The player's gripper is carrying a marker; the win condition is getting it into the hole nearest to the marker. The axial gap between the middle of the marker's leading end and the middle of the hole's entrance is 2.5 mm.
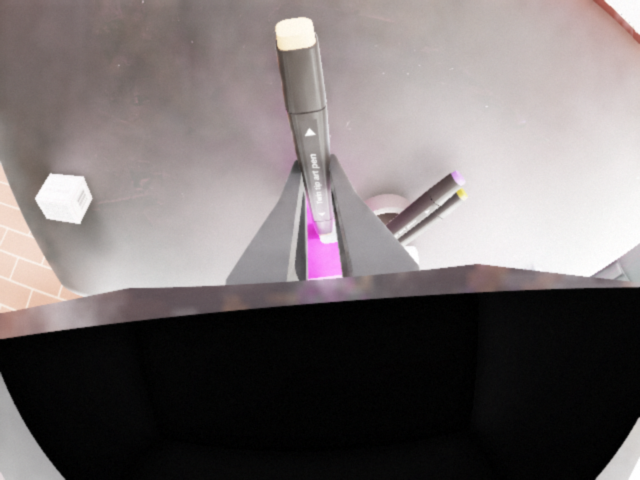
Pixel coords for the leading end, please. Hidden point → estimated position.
(324, 228)
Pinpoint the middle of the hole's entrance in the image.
(331, 232)
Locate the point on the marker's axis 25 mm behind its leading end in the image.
(322, 214)
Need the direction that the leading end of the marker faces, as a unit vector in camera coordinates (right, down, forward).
[0.07, 0.34, 0.94]
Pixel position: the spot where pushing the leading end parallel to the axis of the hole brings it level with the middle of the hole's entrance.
(324, 230)
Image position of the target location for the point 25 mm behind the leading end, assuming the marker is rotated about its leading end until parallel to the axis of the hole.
(317, 206)
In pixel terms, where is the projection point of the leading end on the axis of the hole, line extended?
(331, 230)
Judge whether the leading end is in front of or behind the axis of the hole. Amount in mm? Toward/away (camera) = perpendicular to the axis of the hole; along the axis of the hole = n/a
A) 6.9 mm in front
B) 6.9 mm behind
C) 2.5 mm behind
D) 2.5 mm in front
C
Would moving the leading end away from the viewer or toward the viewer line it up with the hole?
toward
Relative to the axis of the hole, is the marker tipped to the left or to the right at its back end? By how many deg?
3° right
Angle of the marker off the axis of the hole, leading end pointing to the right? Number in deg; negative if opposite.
-3
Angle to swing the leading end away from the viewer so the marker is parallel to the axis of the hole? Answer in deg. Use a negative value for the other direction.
-15
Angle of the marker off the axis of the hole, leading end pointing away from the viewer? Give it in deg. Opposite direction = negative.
15
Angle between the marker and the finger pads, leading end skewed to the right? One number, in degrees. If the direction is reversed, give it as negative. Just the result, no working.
1
